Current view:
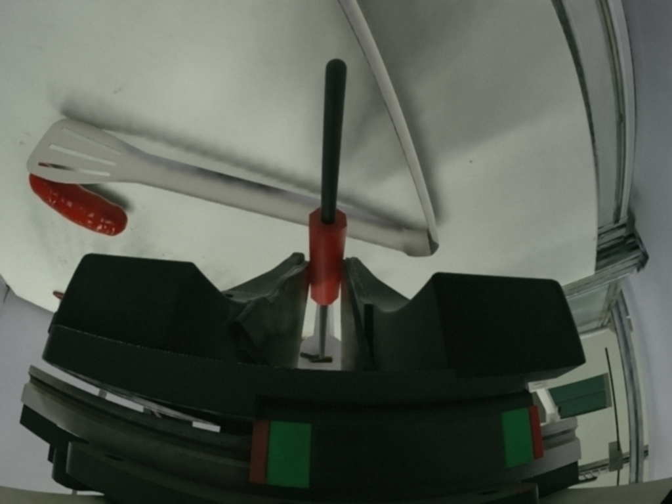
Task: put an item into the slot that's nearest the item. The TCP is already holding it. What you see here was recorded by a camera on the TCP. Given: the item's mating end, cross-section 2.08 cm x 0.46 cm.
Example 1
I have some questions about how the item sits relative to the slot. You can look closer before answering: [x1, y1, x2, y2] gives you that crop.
[250, 310, 350, 410]
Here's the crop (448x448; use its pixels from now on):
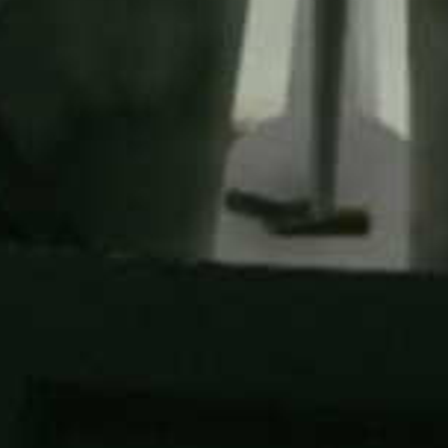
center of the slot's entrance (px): [316, 222]
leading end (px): [281, 219]
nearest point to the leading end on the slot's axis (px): [296, 209]
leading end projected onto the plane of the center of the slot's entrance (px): [302, 232]
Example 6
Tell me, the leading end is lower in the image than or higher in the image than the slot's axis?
lower
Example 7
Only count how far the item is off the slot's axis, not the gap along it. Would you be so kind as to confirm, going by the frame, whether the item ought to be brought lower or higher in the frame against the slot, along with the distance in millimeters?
Higher, 2.0 mm
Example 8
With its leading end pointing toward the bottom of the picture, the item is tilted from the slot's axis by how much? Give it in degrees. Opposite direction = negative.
8
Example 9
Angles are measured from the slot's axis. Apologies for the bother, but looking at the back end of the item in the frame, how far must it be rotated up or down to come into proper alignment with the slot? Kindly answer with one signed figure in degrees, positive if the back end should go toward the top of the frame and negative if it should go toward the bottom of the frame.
-8°
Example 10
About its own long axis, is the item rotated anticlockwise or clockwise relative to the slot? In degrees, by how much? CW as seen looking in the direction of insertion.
anticlockwise, 5 degrees
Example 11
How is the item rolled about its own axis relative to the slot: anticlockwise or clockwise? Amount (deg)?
anticlockwise, 5 degrees
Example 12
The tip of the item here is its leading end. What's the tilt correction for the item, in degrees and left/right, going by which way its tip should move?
15° right
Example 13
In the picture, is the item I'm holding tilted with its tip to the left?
Yes
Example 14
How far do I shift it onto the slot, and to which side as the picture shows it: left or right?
2.9 mm to the right
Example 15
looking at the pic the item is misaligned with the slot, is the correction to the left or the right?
to the right
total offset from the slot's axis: 3.5 mm
